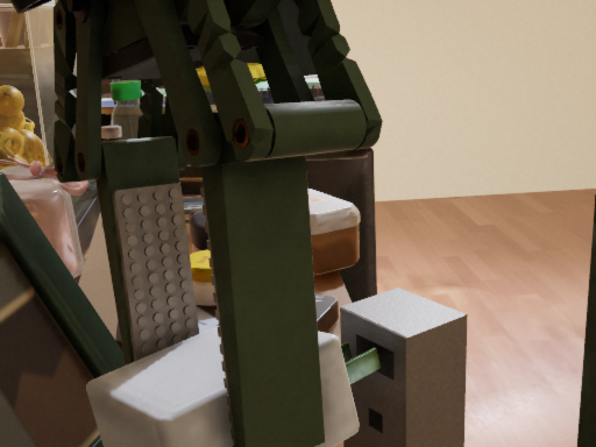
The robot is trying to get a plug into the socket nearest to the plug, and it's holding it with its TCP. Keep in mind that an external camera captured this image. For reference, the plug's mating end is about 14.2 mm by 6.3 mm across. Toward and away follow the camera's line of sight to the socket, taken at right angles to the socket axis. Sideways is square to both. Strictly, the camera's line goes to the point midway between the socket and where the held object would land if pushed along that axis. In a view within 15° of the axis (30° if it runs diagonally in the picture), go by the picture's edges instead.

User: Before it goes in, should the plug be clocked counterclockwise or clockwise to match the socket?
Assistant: clockwise
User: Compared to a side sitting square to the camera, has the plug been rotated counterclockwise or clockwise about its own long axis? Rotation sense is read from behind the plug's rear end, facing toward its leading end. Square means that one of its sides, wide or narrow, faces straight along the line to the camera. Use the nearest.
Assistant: clockwise
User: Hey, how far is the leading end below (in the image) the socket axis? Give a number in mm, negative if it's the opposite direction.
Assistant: -2
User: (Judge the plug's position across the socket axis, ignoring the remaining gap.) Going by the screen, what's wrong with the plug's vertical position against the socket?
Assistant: It's high
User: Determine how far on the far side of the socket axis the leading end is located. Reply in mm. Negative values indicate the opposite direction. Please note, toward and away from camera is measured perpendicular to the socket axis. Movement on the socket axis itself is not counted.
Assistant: -1
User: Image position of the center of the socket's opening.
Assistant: (374, 356)
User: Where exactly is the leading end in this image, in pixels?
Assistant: (363, 354)
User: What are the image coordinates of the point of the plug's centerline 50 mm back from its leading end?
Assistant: (223, 427)
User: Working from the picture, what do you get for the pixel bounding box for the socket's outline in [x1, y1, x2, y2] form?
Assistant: [356, 333, 394, 380]
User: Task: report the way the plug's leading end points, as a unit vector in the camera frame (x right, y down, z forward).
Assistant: [0.78, -0.28, 0.55]
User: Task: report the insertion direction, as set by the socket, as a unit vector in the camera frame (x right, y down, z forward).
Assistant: [0.81, -0.19, 0.55]
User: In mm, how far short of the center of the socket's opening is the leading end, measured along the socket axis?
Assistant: 4 mm
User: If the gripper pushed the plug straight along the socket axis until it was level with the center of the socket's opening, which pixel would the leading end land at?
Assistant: (374, 350)
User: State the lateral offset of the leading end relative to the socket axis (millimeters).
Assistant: 2 mm
